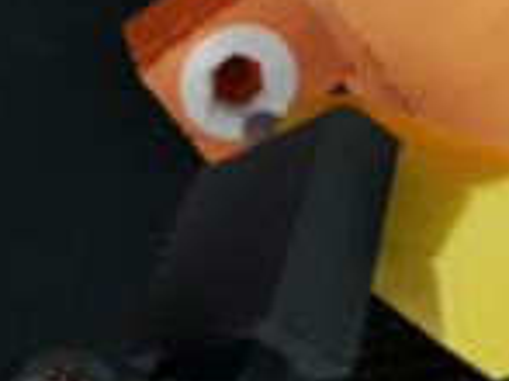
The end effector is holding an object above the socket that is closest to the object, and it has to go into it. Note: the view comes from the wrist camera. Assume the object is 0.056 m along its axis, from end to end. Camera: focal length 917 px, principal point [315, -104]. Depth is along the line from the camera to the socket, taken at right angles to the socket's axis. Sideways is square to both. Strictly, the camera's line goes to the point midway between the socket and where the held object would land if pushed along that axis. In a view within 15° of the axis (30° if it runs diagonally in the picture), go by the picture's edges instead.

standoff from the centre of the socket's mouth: 2.0 mm

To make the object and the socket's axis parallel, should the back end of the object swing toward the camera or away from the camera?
away

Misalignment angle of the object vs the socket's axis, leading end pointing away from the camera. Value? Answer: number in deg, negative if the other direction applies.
6
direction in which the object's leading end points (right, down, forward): [-0.40, 0.04, 0.91]
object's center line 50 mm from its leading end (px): [477, 246]
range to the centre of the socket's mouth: 11.8 cm

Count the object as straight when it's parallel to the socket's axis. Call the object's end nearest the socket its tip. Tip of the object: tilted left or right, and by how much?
Left by 12°

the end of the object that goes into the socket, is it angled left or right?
left
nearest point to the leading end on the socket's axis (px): [242, 88]

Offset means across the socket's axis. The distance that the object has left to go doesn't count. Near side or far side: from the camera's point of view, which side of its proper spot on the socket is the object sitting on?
Far side

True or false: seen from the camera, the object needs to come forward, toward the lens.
True
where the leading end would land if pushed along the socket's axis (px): [247, 117]
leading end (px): [251, 124]
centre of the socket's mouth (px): [239, 82]
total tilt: 13°
